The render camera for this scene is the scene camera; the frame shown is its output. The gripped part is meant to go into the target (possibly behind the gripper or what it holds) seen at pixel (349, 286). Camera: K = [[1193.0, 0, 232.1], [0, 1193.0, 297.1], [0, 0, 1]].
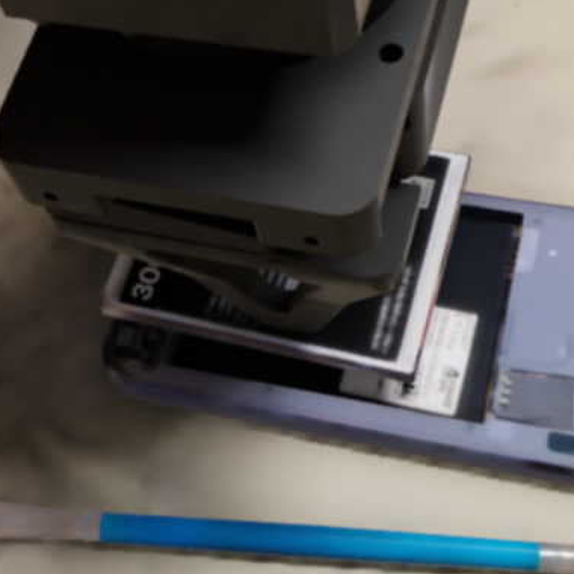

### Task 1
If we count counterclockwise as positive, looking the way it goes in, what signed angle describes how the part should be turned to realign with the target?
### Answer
2°
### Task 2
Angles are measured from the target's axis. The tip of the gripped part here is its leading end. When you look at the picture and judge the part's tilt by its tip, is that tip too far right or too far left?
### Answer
The tip is too far right.
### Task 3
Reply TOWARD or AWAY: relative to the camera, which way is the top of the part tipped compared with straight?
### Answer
TOWARD
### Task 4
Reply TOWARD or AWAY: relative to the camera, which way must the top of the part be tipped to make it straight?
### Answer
AWAY
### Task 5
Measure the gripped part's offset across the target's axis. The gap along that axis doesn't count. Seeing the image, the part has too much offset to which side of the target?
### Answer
The left
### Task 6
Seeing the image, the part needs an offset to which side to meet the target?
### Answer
The right
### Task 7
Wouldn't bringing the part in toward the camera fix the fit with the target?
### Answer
Yes
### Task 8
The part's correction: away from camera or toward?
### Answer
Toward the camera.
